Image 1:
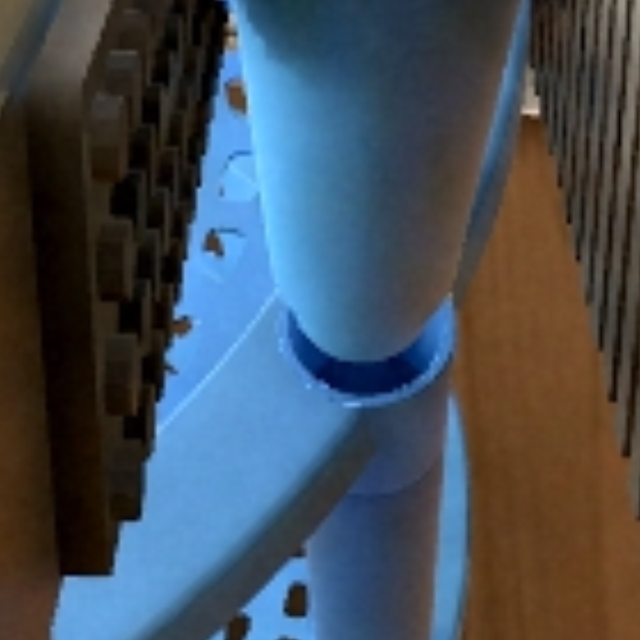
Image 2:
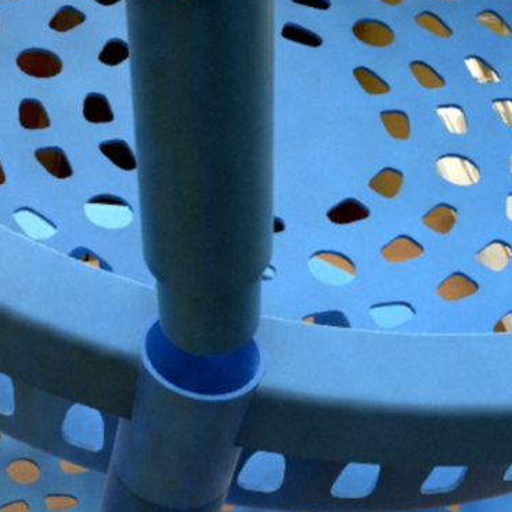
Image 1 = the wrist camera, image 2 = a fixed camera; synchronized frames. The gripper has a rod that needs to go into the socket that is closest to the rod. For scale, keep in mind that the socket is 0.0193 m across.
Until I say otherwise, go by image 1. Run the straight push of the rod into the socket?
Not yet. Swing the rod's tail end 13° to the far side, pivoting on its bottom. Then slide it straight in.
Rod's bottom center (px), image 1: (362,294)
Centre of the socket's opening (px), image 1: (366,323)
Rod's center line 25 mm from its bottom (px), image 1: (364,232)
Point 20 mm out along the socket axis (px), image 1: (364,243)
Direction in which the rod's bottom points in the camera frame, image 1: [0.04, 0.41, 0.91]
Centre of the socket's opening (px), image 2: (202,351)
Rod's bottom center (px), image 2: (209,317)
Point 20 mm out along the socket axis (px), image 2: (225,269)
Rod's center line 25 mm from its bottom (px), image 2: (206,220)
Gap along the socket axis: 7.9 mm
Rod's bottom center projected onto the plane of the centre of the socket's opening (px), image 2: (201,349)
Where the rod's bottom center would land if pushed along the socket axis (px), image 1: (362,324)
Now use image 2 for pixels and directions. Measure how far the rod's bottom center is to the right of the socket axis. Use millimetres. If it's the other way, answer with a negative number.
-0.3
